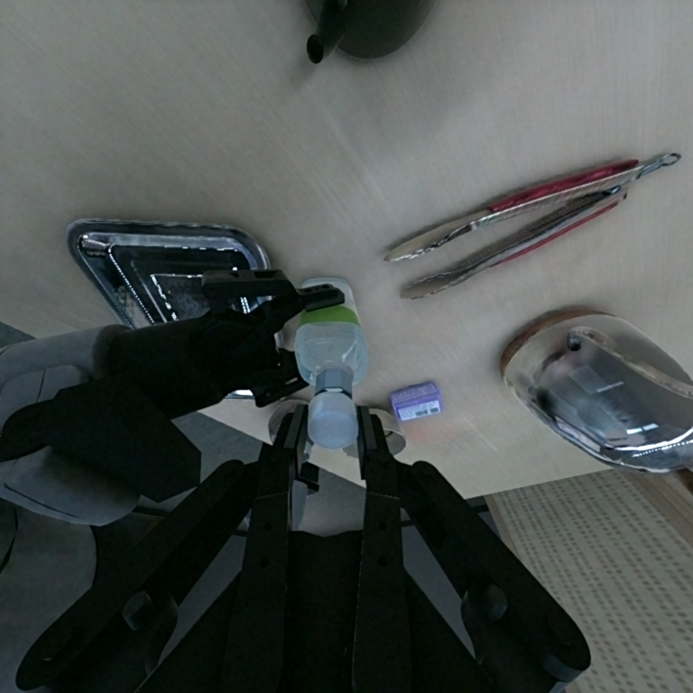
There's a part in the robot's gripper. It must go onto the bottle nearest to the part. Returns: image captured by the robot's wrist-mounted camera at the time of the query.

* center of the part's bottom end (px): x=331, y=409
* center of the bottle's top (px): x=333, y=398
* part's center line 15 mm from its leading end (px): x=330, y=426
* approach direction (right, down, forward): [-0.01, -0.64, 0.77]
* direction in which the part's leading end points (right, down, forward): [-0.02, -0.43, 0.90]
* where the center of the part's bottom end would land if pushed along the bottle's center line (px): x=332, y=402
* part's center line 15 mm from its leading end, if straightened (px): x=330, y=430
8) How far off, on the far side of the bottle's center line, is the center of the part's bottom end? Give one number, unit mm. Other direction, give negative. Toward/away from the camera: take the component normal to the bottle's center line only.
4.7
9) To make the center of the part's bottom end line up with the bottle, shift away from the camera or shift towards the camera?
towards
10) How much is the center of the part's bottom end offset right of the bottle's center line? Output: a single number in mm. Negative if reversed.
-0.8
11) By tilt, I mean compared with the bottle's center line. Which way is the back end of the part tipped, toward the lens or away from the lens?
Toward the lens
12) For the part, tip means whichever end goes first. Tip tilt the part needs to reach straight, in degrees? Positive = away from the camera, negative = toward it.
-14.8°
